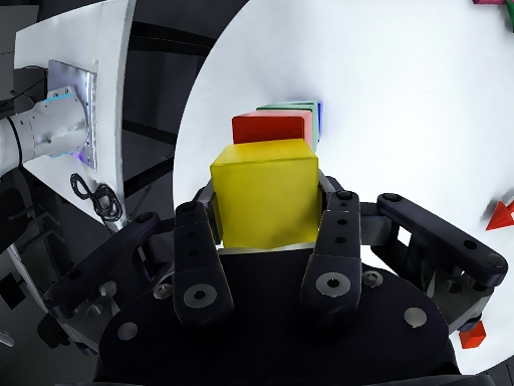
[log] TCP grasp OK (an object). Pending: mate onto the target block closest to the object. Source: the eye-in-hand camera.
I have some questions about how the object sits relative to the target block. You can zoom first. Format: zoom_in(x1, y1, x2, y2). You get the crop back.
zoom_in(160, 90, 350, 280)
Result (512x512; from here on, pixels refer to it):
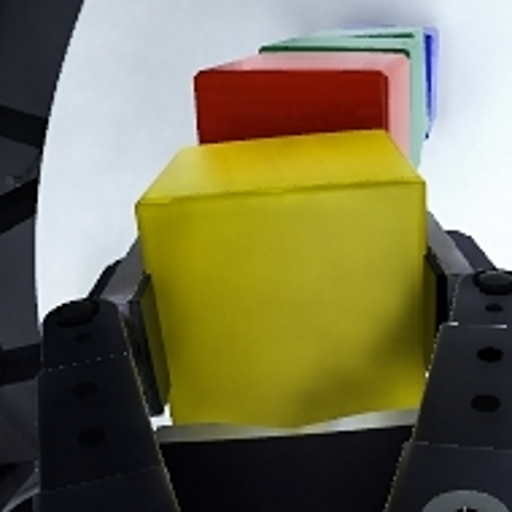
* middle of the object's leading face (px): (290, 236)
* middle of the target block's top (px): (288, 167)
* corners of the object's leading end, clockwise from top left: (175, 146), (387, 127), (394, 318), (203, 334)
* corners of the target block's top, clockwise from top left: (190, 71), (387, 71), (385, 265), (205, 250)
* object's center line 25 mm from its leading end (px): (292, 274)
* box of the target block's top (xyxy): [190, 71, 387, 265]
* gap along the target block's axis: 9.1 mm
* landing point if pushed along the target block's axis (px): (300, 223)
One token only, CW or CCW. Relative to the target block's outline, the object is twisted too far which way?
CCW
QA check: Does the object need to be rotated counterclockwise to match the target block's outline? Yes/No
No
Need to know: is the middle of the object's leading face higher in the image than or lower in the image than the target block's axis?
lower
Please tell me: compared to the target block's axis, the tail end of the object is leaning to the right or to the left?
right
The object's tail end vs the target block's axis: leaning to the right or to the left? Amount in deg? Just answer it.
17 degrees right
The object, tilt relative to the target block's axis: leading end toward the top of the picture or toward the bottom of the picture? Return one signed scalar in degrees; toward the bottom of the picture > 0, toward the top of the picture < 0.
3
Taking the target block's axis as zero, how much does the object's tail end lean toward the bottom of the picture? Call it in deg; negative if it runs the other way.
-3
